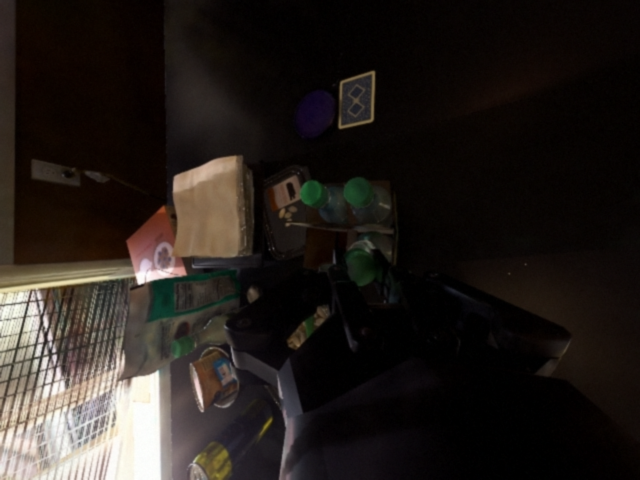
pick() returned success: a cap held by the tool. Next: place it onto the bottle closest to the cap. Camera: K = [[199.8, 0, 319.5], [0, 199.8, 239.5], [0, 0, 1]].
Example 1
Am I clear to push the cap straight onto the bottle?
Not yet. Tilt the cap's rear end 23° left and 16° toward the top of the picture, pivoting on its leading end. Move the cap 2.4 mm left and 6.6 mm toward the top of the picture. Then slide it straight on.
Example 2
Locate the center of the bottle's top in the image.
(358, 253)
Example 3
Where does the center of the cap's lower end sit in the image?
(356, 262)
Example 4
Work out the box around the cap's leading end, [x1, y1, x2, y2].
[341, 247, 371, 275]
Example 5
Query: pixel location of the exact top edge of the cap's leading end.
(357, 247)
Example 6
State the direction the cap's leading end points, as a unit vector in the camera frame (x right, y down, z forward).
[0.01, -0.25, 0.97]
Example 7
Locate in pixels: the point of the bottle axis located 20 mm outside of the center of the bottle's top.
(352, 254)
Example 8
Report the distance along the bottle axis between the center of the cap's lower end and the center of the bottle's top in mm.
Hard to tell from nearly end-on: roughly 0 to 20 mm. A look from the side would help.
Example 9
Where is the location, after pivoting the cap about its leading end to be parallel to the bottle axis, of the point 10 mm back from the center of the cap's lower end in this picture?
(353, 263)
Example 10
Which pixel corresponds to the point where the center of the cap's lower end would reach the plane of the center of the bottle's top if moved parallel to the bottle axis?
(361, 260)
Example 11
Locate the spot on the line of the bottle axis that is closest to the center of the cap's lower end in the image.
(353, 254)
